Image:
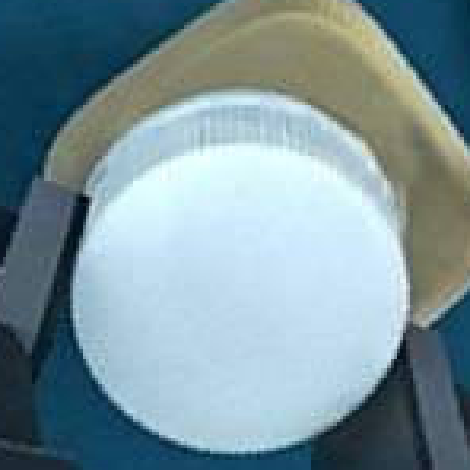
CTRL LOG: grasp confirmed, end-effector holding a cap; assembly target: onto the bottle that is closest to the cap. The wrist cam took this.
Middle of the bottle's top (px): (280, 225)
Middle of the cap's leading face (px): (237, 244)
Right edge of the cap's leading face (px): (398, 242)
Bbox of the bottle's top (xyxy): [152, 97, 407, 352]
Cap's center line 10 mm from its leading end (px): (239, 277)
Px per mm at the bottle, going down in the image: 8.0
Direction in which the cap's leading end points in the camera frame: [-0.06, -0.28, 0.96]
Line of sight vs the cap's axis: 21 degrees
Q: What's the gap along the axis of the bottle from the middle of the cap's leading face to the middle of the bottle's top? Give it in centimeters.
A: Unclear from nearly end-on: probably 0 to 1.7 cm. A side view would settle it.
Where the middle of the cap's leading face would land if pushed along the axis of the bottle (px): (237, 236)
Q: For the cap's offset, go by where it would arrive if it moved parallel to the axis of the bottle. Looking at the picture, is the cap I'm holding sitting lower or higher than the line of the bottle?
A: lower
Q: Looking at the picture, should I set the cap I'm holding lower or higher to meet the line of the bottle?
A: higher
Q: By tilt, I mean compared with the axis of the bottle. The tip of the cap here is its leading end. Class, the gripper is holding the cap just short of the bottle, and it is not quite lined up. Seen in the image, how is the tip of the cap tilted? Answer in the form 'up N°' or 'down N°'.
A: up 16°
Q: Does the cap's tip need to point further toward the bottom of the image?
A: Yes
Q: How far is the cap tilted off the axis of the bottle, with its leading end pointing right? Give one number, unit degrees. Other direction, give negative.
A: -1
